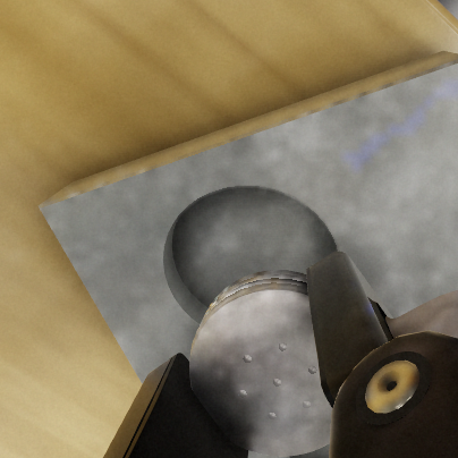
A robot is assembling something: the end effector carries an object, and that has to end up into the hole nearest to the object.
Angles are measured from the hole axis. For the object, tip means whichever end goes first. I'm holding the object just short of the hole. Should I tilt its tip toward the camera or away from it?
Toward the camera.

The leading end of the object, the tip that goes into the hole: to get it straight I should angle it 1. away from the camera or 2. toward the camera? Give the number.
2

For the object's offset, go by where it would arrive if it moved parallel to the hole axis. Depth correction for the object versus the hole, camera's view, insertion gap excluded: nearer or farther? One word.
nearer

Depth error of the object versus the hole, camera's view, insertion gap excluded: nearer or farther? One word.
farther

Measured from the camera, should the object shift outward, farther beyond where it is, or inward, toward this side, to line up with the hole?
Inward

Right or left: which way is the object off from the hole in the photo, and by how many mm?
Right, 7.8 mm
